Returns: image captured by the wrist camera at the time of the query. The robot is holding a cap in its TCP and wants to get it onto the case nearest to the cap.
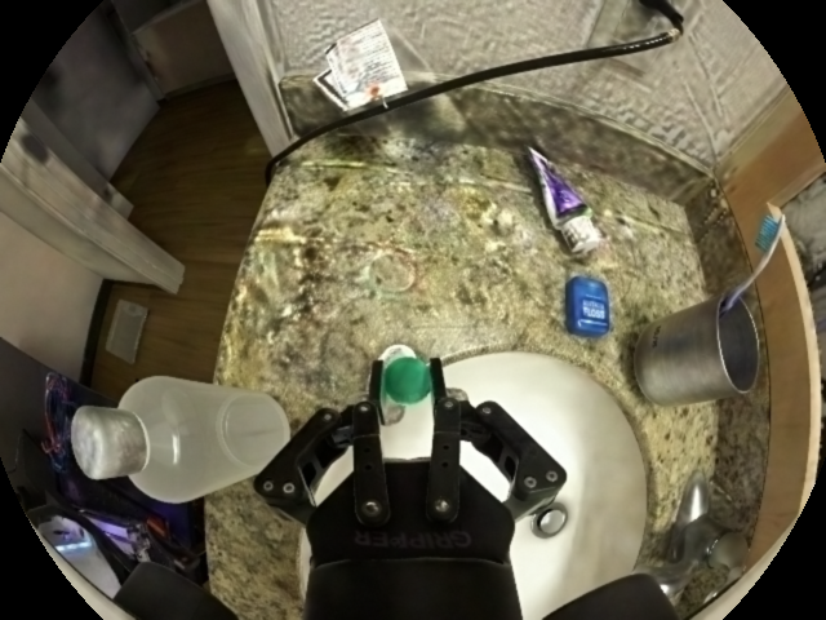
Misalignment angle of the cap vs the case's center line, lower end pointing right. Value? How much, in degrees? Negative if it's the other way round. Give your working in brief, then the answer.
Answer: Lower end at [407, 382]
10 mm back along its center line: [407, 378]
If it were straight, that would be at [407, 381]
The difference has a component of 0.2 px left
At about 1.61 px/mm, that's 0.2 / 1.61 = 0.1 mm
Its rear end leans asin(0.1 / 10) = 1° that way, so its lower end points right
Answer: 1

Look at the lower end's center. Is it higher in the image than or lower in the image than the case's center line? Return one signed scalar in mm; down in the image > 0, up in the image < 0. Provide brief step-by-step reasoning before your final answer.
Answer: Lower end at [407, 382], case at [398, 362]
Gap along the axis ≈ 19.8 mm
Pushed straight on, it lands at [407, 383]
Its miss has a component of 20.9 px down in the image
Scale that way ≈ 1.37 px/mm
Offset = 20.9 / 1.37 = 15.3 mm
Answer: 15.3

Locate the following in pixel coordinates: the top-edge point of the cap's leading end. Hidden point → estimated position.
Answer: [407, 358]

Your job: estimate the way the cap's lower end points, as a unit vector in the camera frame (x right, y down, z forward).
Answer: [-0.01, 0.43, 0.90]
